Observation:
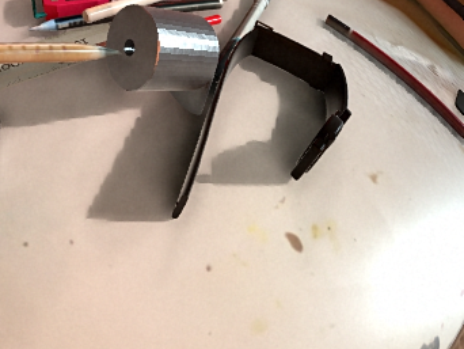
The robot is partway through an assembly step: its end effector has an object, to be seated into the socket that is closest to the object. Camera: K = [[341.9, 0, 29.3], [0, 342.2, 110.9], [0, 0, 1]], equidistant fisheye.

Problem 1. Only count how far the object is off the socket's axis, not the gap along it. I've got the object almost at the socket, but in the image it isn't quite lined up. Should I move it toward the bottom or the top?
top
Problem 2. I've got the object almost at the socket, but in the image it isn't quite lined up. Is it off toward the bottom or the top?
bottom
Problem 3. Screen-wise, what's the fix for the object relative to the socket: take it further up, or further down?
Take it further up on the screen.
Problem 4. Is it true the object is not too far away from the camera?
No
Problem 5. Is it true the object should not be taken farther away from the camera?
Yes
